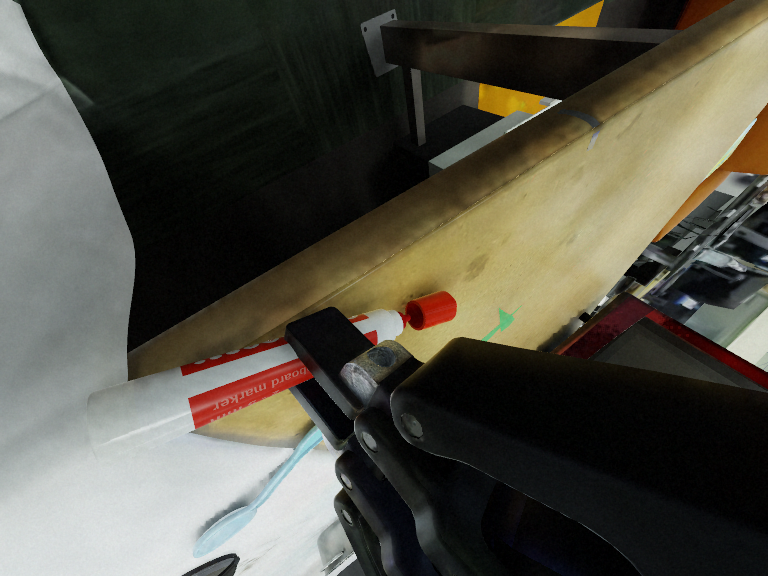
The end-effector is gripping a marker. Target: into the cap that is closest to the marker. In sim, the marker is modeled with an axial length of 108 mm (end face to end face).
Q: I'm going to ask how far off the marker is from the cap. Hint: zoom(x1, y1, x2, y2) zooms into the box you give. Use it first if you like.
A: zoom(340, 270, 460, 390)
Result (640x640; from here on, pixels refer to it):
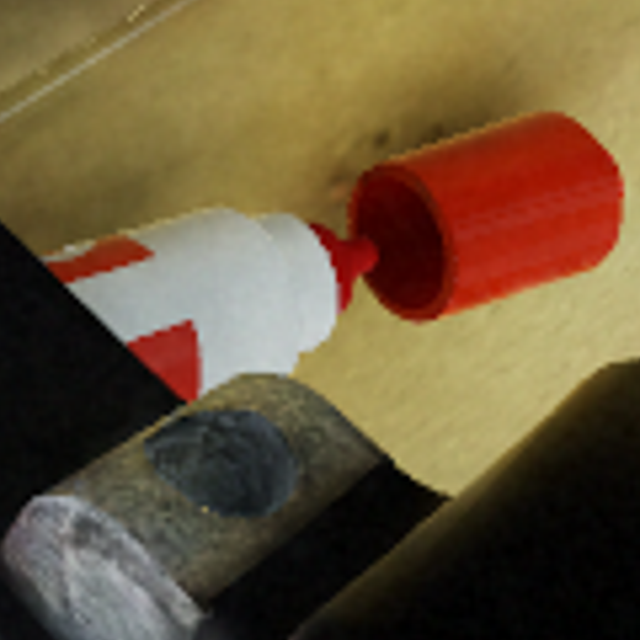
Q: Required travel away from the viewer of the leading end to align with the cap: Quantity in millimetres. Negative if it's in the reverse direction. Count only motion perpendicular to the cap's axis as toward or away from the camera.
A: 4
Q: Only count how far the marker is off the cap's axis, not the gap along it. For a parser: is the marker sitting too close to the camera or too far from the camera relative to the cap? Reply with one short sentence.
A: It is too close to the camera.
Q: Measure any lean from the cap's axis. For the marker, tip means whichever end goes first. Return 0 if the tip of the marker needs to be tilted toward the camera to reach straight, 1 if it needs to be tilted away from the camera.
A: 0
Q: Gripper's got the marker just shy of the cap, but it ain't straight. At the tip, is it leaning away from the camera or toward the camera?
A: Away
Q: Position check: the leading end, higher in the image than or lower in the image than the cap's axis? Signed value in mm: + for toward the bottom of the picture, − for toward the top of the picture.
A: 0
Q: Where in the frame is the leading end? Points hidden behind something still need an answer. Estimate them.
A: (364, 252)
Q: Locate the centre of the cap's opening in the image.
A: (398, 243)
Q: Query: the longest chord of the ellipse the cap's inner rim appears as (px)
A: 138
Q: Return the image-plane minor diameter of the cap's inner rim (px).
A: 83
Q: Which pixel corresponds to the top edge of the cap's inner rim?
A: (376, 178)
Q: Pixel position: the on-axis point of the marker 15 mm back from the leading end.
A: (246, 295)
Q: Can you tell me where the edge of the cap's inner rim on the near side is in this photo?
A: (440, 230)
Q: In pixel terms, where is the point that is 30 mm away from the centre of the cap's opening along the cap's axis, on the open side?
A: (140, 328)
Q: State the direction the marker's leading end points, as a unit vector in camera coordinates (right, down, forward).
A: [0.75, -0.18, 0.64]
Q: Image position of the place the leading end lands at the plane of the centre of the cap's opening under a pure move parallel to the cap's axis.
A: (422, 233)
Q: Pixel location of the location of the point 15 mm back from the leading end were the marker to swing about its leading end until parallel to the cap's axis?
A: (234, 295)
